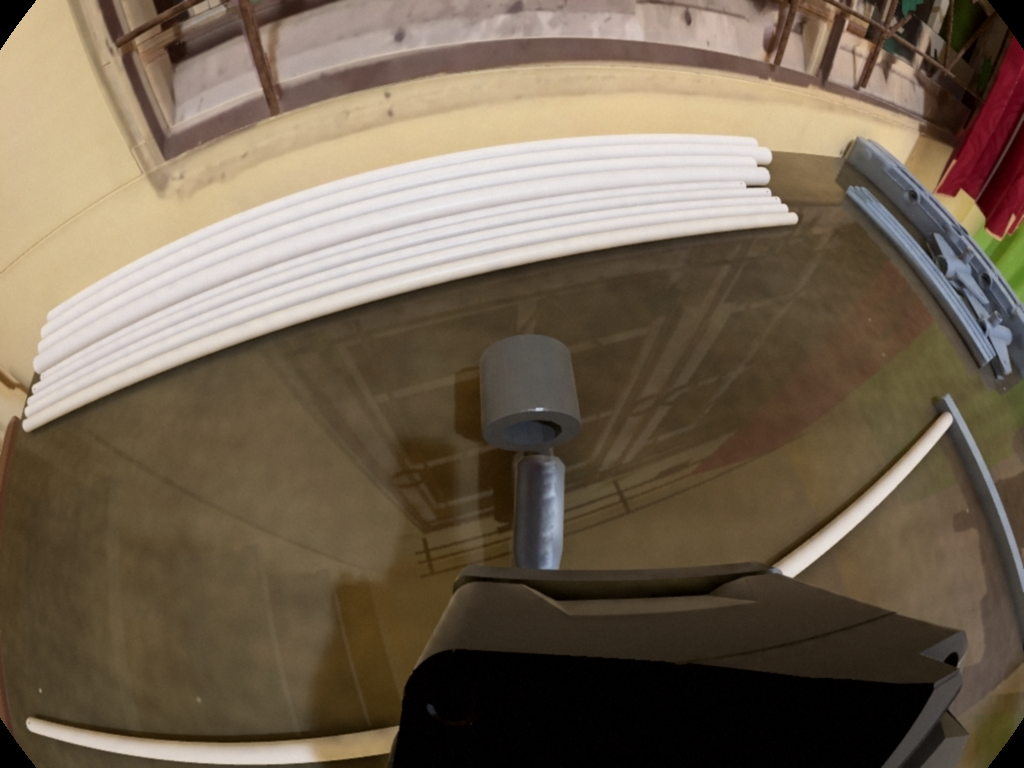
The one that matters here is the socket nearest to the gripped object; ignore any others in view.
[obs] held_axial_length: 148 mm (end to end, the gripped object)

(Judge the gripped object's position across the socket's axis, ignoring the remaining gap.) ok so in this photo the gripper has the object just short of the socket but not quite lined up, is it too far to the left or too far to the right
too far to the right
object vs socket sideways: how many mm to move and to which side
2.1 mm, left
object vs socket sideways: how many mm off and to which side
2.1 mm, right
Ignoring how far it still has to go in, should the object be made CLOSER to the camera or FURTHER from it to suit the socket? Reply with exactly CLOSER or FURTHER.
CLOSER
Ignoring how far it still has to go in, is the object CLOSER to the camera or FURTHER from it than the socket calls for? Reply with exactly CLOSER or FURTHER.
FURTHER
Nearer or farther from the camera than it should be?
farther
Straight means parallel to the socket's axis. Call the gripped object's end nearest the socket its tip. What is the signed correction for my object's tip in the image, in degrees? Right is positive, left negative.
-6°
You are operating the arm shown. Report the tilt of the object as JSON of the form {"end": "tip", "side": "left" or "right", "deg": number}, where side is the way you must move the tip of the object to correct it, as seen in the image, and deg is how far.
{"end": "tip", "side": "left", "deg": 6}
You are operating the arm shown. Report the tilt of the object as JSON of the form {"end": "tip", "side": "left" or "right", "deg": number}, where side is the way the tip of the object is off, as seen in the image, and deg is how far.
{"end": "tip", "side": "right", "deg": 6}
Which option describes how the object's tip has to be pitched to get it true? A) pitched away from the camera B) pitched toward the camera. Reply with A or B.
A
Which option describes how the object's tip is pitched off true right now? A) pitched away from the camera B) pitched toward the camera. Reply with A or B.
B
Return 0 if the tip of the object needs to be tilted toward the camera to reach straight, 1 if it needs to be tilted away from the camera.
1
